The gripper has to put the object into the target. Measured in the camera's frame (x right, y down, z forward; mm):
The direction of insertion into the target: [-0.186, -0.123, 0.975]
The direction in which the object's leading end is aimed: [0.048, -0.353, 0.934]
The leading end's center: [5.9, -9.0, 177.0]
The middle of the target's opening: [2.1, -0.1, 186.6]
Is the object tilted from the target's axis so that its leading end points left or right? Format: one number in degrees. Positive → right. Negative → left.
13.1
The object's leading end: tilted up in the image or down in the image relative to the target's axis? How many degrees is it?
13.5 degrees up
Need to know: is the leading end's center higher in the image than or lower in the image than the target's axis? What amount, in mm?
9.9 mm higher
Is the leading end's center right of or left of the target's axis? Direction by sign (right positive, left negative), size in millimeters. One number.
2.2
